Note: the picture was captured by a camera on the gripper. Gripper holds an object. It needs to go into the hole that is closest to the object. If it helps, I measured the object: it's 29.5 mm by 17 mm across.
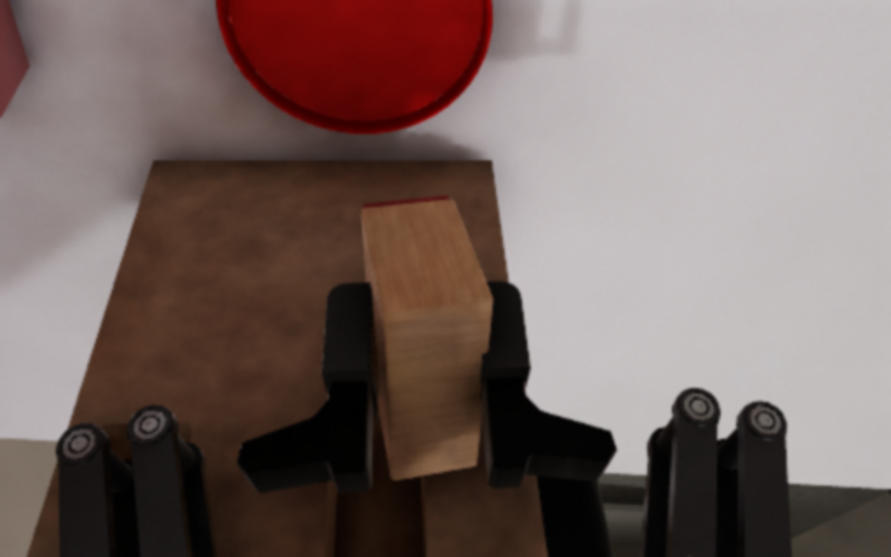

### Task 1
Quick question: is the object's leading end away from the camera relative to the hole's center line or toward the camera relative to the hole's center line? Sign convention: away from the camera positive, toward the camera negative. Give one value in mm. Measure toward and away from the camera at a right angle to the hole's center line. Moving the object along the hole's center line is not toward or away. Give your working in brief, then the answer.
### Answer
Leading end at [420, 414], hole at [376, 488]
Gap along the axis ≈ 9.4 mm
Pushed straight in, it lands at [420, 433]
Its miss has a component of 52.5 px away from the camera
Scale that way ≈ 4.46 px/mm
Offset = 52.5 / 4.46 = 11.8 mm
Final answer: 11.8

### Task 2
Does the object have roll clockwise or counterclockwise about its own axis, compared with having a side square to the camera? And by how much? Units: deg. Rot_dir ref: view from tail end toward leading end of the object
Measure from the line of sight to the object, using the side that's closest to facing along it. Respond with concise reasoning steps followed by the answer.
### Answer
Across its leading end, its midline runs from [380, 420] to [460, 407]
Square to the camera, that would run from [380, 414] to [461, 414]
So it's rolled about 11° counterclockwise
Final answer: 11° counterclockwise

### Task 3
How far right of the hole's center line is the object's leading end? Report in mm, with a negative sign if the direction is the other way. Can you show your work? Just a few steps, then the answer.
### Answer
Leading end at [420, 414], hole at [376, 488]
Gap along the axis ≈ 9.4 mm
Pushed straight in, it lands at [420, 433]
Its miss has a component of 44.9 px right
Scale that way ≈ 4.69 px/mm
Offset = 44.9 / 4.69 = 9.6 mm
Final answer: 9.6

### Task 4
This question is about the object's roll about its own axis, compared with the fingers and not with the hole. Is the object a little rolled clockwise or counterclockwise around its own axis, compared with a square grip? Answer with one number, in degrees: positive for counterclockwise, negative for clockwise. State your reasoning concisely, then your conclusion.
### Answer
Across its leading end, its midline runs from [380, 420] to [460, 407]
Square in the fingers, that would run from [380, 415] to [461, 413]
So it's rolled about 9° counterclockwise
Final answer: 9

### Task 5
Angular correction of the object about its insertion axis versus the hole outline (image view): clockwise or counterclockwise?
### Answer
clockwise

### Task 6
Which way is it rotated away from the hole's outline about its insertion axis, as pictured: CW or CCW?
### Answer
CCW

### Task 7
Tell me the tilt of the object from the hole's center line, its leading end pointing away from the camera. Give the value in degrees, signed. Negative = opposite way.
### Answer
-11

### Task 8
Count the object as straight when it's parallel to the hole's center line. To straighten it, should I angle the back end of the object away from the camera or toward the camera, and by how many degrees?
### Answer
Toward the camera, 11 degrees

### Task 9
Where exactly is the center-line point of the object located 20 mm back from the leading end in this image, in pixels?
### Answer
[421, 348]

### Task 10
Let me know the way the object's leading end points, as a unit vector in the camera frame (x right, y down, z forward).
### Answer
[-0.02, 0.75, 0.66]

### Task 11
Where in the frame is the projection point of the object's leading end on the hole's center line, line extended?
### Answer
[374, 470]
